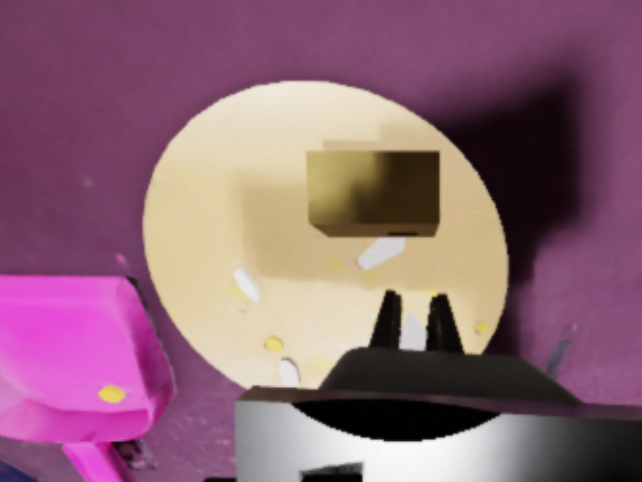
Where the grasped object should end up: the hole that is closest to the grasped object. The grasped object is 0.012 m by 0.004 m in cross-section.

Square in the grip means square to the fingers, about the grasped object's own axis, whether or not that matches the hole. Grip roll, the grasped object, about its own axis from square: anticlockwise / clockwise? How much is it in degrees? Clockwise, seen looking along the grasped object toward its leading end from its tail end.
Can't tell exactly from this view: somewhere between 18° clockwise and 14° anticlockwise. A closer look or another angle would help.
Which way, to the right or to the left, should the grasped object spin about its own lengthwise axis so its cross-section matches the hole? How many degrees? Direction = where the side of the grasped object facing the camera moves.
Can't tell exactly from this view: somewhere between 20° left and 13° right. A closer look or another angle would help.
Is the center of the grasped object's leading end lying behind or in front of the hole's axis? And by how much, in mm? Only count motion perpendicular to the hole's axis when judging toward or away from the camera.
Can't tell exactly from this view: probably between 16.0 mm in front and 2.0 mm behind. A closer look or another angle would help.
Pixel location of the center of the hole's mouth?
(403, 233)
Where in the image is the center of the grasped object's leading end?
(411, 312)
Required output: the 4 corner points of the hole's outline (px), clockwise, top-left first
(387, 232), (418, 232), (418, 235), (388, 235)
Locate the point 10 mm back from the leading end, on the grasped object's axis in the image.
(412, 335)
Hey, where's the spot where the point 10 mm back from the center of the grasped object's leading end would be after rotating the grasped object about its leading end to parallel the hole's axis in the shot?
(411, 335)
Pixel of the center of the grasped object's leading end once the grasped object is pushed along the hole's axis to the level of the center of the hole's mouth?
(410, 226)
